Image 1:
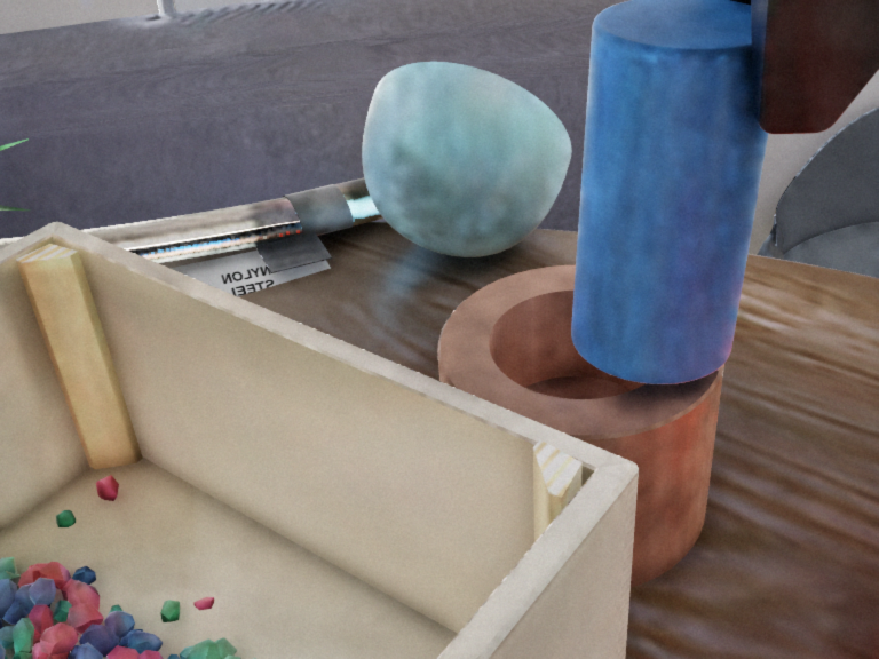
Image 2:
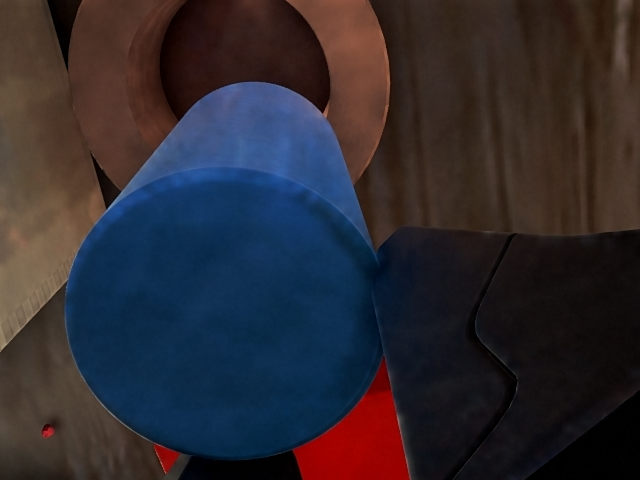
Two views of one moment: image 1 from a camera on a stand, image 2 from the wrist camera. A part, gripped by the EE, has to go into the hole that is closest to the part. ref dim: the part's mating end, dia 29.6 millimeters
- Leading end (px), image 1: (650, 340)
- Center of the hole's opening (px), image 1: (579, 341)
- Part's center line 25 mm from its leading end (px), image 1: (663, 220)
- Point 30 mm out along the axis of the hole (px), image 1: (582, 206)
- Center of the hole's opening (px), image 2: (227, 88)
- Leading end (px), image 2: (255, 168)
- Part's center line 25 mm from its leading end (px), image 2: (247, 211)
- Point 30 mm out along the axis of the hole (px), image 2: (190, 121)
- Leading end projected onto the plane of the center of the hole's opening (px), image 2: (258, 163)
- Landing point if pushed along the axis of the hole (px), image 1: (649, 356)

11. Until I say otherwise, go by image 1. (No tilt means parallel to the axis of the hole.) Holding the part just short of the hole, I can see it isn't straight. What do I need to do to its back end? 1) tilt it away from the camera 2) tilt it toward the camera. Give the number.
2

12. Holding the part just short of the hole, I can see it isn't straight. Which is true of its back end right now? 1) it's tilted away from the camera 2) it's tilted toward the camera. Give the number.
1

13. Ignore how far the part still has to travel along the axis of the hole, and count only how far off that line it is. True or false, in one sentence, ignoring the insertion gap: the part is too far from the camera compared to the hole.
False, it is not too far from the camera.

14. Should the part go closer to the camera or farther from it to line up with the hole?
Farther

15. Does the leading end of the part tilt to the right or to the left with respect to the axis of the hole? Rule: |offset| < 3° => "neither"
neither

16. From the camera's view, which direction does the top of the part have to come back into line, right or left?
Left

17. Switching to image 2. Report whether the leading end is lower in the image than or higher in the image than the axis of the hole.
Lower
